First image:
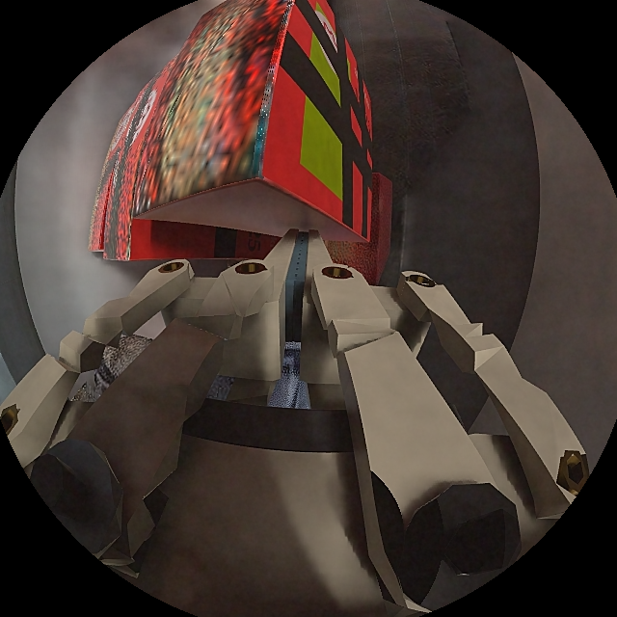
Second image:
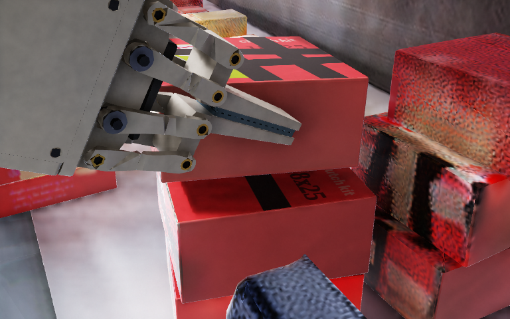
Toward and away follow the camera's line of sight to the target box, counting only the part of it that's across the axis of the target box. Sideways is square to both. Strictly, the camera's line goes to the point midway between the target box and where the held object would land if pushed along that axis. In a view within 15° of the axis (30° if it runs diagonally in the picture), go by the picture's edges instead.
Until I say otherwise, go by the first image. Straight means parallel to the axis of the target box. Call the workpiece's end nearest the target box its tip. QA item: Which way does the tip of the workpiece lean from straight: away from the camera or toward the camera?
The tip leans 3° toward the camera.
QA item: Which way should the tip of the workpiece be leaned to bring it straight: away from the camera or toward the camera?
The tip should be leaned 3° away from the camera.
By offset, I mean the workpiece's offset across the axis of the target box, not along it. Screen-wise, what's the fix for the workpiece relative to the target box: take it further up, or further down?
Take it further down on the screen.
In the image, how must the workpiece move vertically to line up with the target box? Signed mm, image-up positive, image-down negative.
-16.5 mm
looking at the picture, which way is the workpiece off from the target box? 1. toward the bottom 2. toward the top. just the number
2
